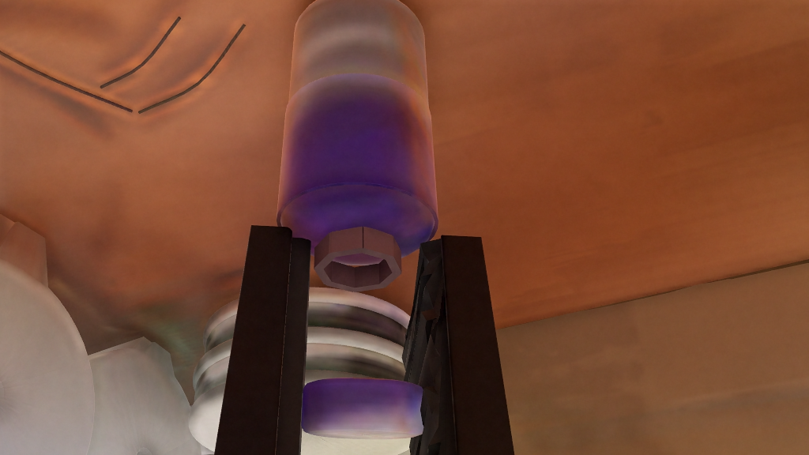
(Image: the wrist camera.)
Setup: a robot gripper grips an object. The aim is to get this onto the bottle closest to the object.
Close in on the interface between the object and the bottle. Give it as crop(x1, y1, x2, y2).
crop(200, 125, 530, 455)
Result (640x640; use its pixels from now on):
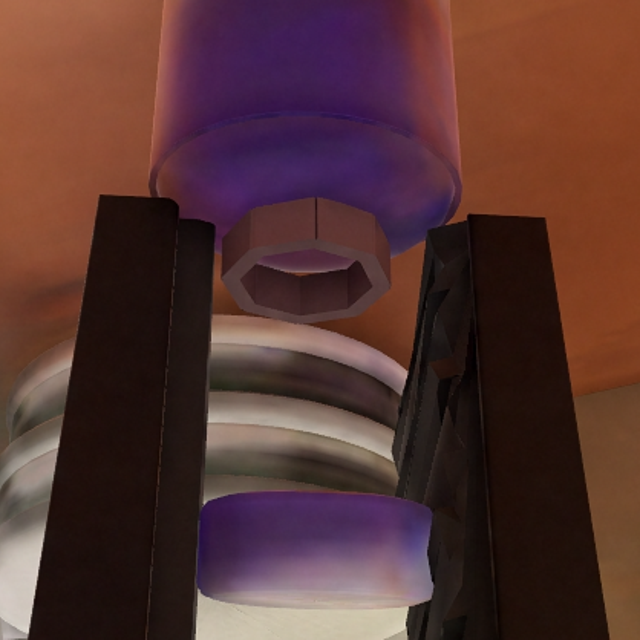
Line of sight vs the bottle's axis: 60°
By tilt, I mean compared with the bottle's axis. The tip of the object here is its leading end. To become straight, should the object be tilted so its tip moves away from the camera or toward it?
It should be tilted so its tip moves away from the camera.
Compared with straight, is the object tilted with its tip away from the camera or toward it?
It's tilted with its tip toward the camera.
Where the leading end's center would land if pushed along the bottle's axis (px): x=318, y=304
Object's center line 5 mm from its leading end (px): x=316, y=571
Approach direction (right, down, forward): [-0.03, -0.84, 0.55]
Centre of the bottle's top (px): x=306, y=283
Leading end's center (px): x=318, y=504
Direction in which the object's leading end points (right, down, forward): [0.02, -0.95, 0.32]
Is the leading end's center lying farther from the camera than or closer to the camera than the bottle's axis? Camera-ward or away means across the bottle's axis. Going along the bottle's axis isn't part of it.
Farther
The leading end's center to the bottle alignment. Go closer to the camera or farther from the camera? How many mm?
Closer, 3.4 mm
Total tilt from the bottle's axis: 15°
